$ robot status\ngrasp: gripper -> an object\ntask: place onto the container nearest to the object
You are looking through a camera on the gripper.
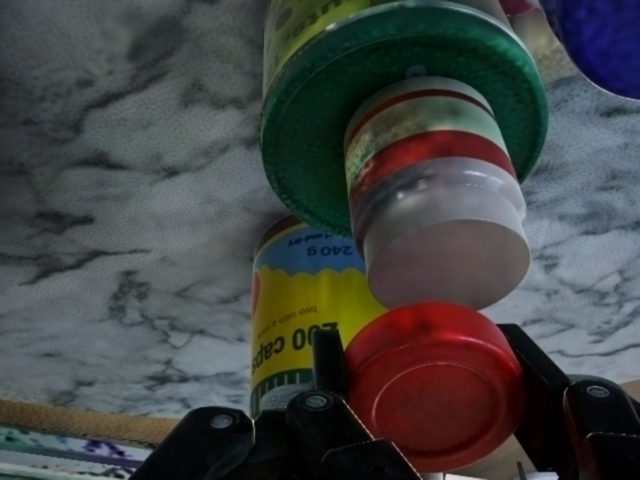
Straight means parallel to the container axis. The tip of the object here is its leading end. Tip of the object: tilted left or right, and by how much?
Left by 4°
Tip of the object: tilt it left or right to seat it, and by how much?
Right by 4°
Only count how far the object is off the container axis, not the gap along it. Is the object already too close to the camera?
No
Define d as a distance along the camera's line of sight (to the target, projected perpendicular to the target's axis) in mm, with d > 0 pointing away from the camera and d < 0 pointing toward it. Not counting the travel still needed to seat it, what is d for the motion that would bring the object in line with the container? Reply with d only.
-17.8
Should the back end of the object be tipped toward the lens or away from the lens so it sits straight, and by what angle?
Away from the lens, 20°
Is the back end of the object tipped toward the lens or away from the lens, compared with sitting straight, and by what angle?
Toward the lens, 20°
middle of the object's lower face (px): (424, 373)
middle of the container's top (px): (448, 274)
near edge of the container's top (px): (440, 221)
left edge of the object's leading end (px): (339, 391)
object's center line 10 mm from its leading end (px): (432, 401)
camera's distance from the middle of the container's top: 15.4 cm
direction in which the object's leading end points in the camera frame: [-0.04, -0.49, 0.87]
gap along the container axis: 15.7 mm
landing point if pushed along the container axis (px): (414, 320)
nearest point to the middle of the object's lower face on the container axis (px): (461, 329)
